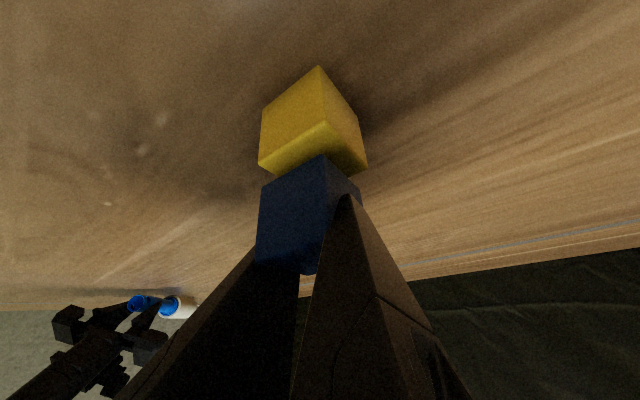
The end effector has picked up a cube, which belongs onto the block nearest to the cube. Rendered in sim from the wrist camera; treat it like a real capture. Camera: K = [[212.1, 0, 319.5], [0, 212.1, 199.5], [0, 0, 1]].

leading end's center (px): (312, 187)
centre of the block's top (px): (315, 167)
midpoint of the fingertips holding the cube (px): (318, 214)
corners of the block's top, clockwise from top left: (255, 165), (325, 121), (370, 169), (309, 196)
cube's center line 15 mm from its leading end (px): (314, 227)
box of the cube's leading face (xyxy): [260, 151, 360, 212]
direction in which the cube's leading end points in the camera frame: [-0.06, -0.84, 0.53]
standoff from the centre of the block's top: 4.4 mm
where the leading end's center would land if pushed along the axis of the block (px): (311, 177)
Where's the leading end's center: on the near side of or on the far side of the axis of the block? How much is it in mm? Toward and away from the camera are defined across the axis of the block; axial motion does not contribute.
far side, 5.5 mm
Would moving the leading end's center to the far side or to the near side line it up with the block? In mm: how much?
near side, 5.5 mm
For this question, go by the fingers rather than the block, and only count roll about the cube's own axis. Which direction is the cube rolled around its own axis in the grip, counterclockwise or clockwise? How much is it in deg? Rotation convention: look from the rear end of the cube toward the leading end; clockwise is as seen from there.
0 degrees
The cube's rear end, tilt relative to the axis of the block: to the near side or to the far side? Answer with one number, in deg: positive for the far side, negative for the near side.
-3
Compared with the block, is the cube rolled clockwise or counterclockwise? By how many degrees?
0 degrees
